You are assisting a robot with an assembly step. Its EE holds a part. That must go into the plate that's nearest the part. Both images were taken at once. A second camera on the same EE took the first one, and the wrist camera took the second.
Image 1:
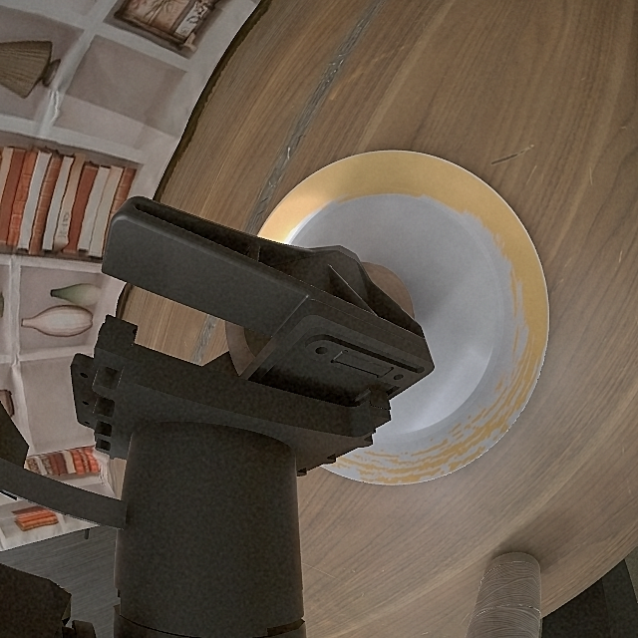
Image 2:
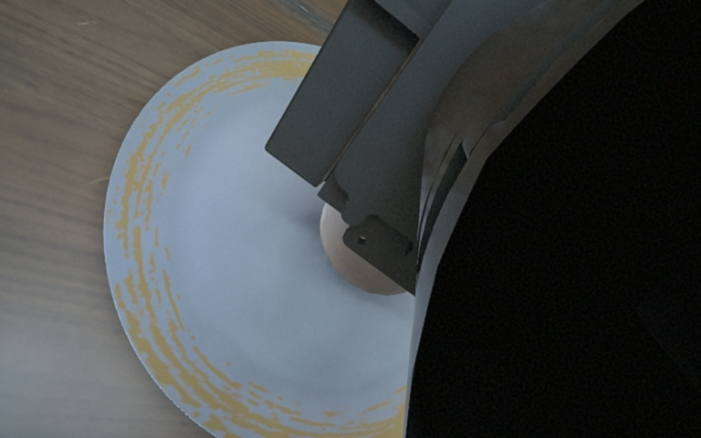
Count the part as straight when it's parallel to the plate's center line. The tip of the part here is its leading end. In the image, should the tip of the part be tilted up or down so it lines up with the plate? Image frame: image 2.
up

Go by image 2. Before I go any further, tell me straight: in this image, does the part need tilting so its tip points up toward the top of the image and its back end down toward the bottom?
Yes

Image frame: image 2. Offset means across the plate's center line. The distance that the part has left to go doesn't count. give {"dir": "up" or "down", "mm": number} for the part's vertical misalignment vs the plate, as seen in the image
{"dir": "down", "mm": 11.7}

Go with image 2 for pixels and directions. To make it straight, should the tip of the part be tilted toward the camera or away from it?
The tip should be tilted 3° toward the camera.

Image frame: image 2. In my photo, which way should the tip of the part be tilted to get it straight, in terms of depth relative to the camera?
Toward the camera

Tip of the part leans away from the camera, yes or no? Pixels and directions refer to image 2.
Yes
